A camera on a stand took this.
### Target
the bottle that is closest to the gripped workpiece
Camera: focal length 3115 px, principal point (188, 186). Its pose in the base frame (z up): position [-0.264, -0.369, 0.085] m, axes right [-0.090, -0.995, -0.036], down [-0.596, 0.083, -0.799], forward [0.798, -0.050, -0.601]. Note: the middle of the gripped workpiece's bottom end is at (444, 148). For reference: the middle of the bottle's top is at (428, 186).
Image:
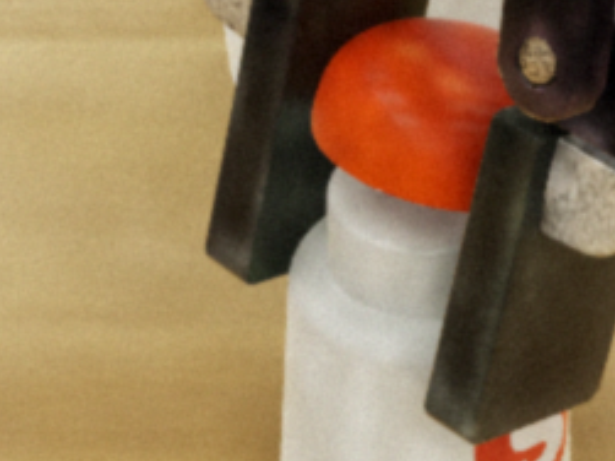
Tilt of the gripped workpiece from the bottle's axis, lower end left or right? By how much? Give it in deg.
10 degrees left
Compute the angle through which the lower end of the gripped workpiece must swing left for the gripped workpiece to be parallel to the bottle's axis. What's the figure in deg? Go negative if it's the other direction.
-10
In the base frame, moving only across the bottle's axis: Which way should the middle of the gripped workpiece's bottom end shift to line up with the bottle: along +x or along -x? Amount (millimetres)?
1.4 mm -x
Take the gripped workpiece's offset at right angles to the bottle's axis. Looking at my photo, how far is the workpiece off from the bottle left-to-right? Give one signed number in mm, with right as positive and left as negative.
+1.7 mm
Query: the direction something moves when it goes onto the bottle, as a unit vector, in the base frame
[0.00, 0.00, -1.00]
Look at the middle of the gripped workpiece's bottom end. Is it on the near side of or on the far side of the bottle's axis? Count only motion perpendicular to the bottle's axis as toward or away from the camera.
far side
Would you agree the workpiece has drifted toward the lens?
No
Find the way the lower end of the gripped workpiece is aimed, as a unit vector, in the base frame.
[-0.13, 0.20, -0.97]
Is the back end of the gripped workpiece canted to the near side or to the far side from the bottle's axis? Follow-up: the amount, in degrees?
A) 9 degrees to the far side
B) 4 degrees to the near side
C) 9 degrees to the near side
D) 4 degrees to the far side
A
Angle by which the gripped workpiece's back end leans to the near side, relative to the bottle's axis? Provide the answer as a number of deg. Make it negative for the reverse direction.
-9
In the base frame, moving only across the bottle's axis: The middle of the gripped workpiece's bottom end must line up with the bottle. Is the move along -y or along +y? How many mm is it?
2.0 mm +y
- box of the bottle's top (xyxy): [326, 127, 530, 249]
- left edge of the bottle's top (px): (326, 185)
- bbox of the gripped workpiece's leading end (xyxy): [309, 84, 579, 217]
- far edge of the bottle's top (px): (429, 127)
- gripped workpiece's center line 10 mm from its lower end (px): (462, 66)
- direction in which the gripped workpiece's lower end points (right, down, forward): [-0.15, 0.87, 0.47]
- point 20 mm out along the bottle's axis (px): (430, 34)
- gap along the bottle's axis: 4.0 mm
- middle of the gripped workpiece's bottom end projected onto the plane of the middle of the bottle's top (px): (444, 177)
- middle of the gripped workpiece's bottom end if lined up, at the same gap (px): (428, 157)
